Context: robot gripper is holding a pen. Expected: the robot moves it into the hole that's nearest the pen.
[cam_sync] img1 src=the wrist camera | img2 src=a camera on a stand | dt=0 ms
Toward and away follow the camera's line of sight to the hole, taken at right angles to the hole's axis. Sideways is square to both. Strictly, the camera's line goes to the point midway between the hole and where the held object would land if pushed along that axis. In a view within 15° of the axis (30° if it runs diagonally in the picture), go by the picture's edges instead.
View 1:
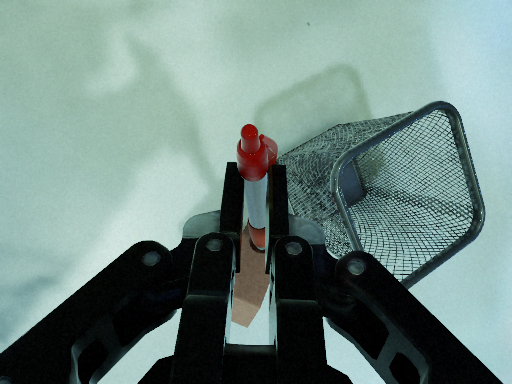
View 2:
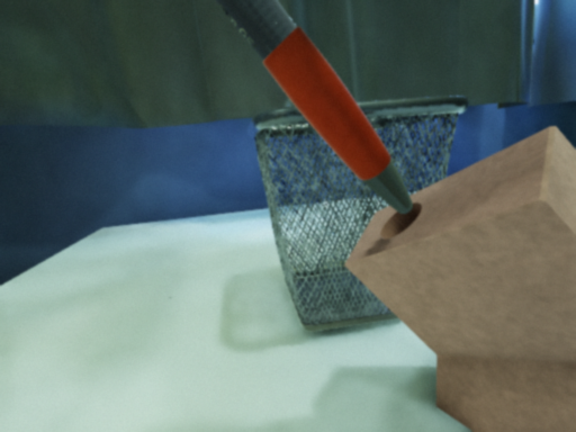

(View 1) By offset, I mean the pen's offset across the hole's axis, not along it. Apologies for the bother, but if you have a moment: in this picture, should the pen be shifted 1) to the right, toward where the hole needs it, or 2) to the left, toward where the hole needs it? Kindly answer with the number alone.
2
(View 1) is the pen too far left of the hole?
no
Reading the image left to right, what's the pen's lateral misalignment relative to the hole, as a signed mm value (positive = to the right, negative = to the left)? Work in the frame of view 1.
+1.5 mm
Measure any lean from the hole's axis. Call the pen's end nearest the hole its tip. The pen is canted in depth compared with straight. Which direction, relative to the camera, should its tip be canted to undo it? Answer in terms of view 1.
Toward the camera
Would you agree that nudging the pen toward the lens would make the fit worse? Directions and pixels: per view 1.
Yes
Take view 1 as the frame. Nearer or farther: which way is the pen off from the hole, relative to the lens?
Nearer
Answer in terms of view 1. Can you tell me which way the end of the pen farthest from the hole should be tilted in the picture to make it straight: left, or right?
Right
